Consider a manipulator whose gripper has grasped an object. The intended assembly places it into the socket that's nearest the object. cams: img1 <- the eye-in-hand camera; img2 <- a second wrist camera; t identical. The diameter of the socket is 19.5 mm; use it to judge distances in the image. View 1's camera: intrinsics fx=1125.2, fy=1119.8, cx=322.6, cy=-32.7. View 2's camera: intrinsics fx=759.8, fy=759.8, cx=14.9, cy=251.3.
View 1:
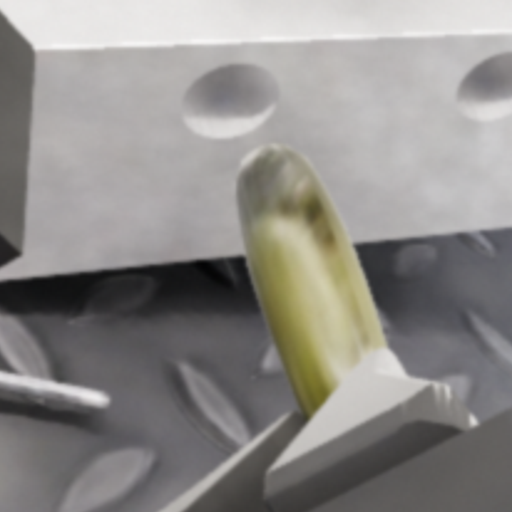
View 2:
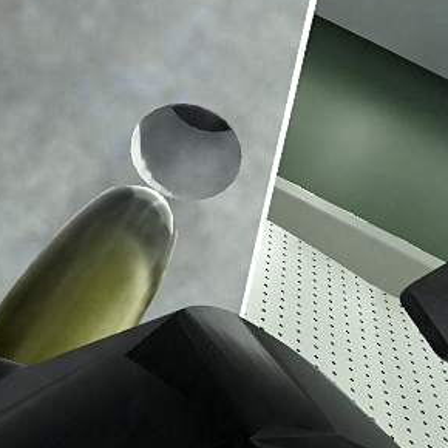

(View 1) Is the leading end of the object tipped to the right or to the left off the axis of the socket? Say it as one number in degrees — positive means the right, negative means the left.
0

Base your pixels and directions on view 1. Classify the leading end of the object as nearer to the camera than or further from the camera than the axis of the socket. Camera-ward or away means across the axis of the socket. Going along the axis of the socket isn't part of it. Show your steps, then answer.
View 1: leading end at [266, 159], socket at [230, 101]
View 2: leading end at [144, 210], socket at [184, 154]
Let g be the gap along the axis, d the offset away from view 1's camera, and s the offset to the right in view 1
s ≈ 2.9 mm
In view 1 it looks 12.5 mm out along the axis: 0.71 g + 0.7 d - 0.01 s = 12.5
In view 2 it looks -2.5 mm across the axis (right is positive): -0.81 d + 0.59 s = -2.5
Solving: g = 12.5 mm, d = 5.2 mm
Final answer: further

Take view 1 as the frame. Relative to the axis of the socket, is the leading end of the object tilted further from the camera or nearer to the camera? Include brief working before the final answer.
Leading end at [266, 159]
30 mm back along its center line: [316, 300]
If it were straight, that would be at [310, 286]
The difference has a component of 16.1 px further from the camera
At about 3.4 px/mm, that's 16.1 / 3.4 = 4.7 mm
Its back end leans asin(4.7 / 30) = 9° that way, so its leading end points nearer to the camera
Final answer: nearer

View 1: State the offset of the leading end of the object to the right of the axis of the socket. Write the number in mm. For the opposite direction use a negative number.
2.9
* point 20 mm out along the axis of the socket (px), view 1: [255, 176]
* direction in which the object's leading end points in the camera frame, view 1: [-0.32, -0.70, 0.64]
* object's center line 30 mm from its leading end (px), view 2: [62, 326]
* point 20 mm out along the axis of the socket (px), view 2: [157, 217]
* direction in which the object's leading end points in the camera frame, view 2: [0.50, -0.60, 0.62]
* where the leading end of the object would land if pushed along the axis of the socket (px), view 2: [161, 172]
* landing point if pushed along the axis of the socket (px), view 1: [250, 114]

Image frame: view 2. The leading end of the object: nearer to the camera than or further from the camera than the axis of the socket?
further

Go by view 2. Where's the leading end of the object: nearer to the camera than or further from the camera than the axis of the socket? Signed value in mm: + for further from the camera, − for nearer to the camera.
5.4
